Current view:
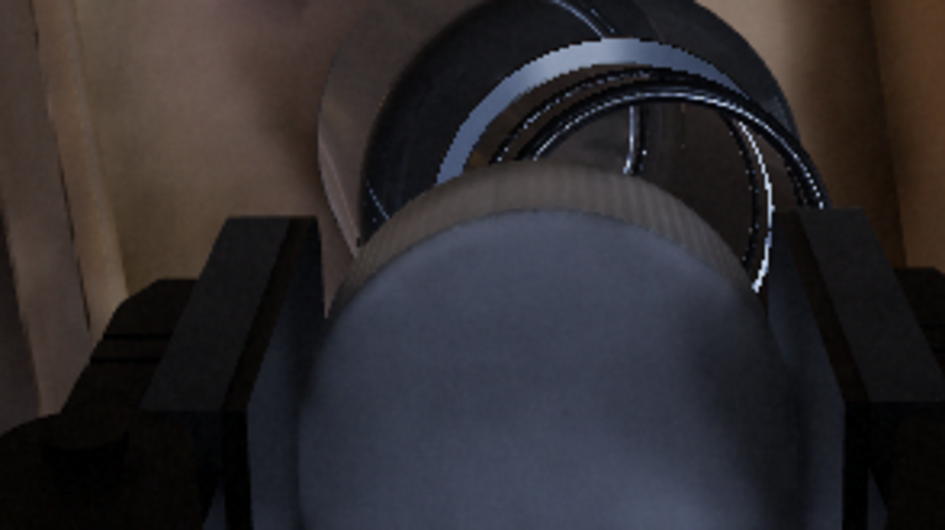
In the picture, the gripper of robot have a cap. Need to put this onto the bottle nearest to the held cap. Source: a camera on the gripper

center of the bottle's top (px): [664, 266]
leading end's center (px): [546, 383]
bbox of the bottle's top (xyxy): [477, 80, 842, 452]
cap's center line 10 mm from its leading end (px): [546, 423]
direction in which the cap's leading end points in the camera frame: [0.02, -0.09, 1.00]
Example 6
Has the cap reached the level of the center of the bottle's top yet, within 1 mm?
no
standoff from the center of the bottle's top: 12.1 mm
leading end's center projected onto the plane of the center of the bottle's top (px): [517, 344]
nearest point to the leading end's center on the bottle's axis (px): [703, 298]
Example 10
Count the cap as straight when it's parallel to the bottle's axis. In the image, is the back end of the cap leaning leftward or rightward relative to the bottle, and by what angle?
Leftward, 12°
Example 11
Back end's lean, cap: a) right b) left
b
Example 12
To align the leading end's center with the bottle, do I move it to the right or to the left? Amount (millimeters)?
13.0 mm right
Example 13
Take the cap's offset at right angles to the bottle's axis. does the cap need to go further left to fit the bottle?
no
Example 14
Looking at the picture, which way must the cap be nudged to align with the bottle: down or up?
Up
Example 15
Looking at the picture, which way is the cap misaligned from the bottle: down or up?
Down
